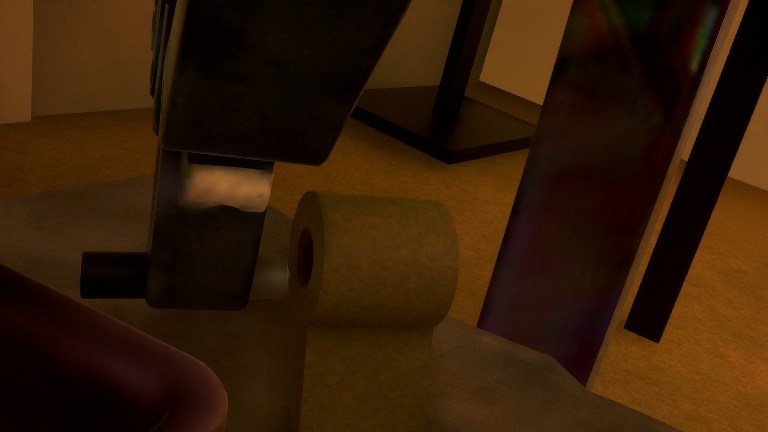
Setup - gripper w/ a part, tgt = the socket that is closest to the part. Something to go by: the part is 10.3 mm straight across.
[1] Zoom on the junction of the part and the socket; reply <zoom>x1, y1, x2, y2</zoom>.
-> <zoom>190, 200, 380, 390</zoom>
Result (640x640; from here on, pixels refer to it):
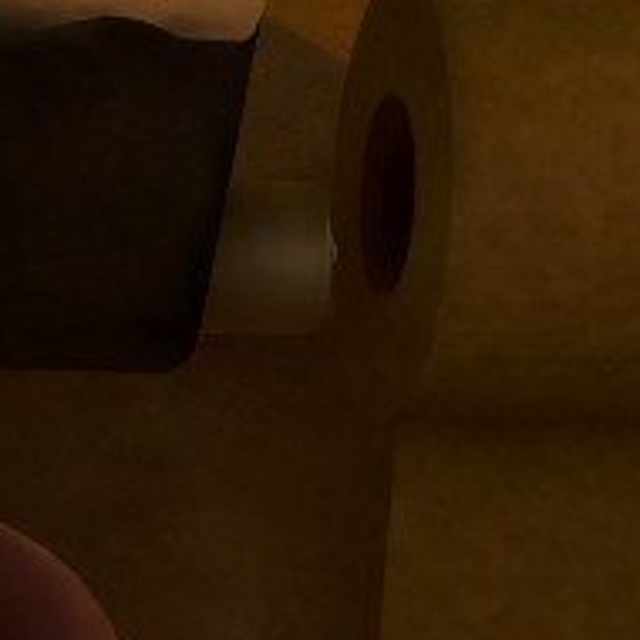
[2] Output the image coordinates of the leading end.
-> [330, 257]
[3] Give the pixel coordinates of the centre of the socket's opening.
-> [386, 195]
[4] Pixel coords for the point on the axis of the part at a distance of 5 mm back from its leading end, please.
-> [258, 256]
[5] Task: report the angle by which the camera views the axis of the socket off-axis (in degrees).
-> 74.6
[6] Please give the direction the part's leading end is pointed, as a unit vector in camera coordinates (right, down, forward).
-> [0.93, 0.04, 0.35]
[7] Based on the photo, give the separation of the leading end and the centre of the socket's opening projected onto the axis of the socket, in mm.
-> 3.8
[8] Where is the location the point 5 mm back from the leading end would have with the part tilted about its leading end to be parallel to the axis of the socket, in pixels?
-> [258, 254]
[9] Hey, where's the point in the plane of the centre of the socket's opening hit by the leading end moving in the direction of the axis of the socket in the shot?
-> [383, 258]
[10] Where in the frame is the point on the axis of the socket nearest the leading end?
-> [332, 192]
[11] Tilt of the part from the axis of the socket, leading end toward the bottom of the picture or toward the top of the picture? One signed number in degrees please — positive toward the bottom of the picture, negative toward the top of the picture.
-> -1.4
